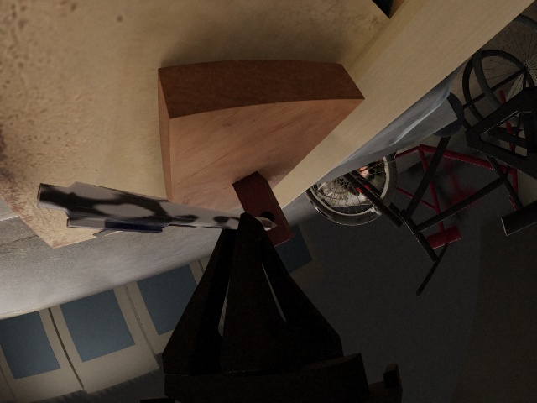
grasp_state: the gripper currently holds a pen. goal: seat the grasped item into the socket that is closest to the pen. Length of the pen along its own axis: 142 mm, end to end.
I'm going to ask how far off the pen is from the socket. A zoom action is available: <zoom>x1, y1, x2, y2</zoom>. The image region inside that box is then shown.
<zoom>230, 180, 330, 280</zoom>
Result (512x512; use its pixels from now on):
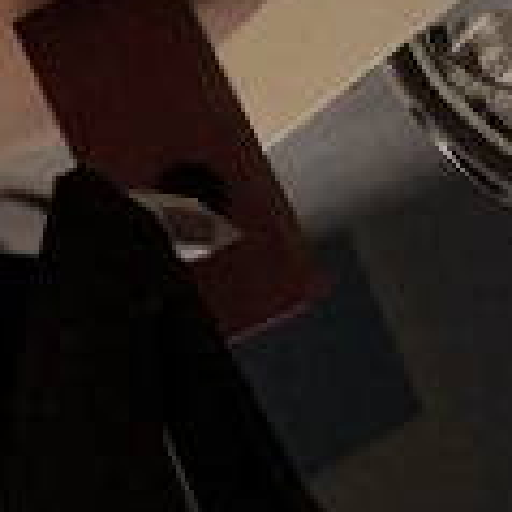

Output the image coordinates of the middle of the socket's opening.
[189, 199]

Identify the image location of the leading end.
[238, 235]

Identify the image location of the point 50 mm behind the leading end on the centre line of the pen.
[34, 214]

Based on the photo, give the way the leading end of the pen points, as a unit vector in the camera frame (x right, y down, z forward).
[0.43, 0.13, 0.89]

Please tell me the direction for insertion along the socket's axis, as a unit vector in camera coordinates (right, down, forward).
[0.18, 0.10, 0.98]

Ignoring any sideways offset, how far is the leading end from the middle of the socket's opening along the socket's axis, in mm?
Can't tell exactly from nearly end-on: about 0 to 14 mm. A side view would help.

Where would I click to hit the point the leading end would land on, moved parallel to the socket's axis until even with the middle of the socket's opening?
[241, 235]

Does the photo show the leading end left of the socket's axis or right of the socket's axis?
right

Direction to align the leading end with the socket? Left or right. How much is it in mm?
left, 7.3 mm

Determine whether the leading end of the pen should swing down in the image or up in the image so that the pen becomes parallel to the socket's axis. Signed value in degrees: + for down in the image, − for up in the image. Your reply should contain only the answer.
-2.0

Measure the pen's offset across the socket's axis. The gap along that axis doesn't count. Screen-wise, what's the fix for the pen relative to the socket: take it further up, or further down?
Take it further up on the screen.

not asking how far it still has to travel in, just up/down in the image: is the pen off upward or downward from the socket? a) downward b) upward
a

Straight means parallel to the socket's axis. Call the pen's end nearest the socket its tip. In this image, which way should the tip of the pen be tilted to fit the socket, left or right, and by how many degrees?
Left, 15.2 degrees

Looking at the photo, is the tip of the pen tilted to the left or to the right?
To the right.
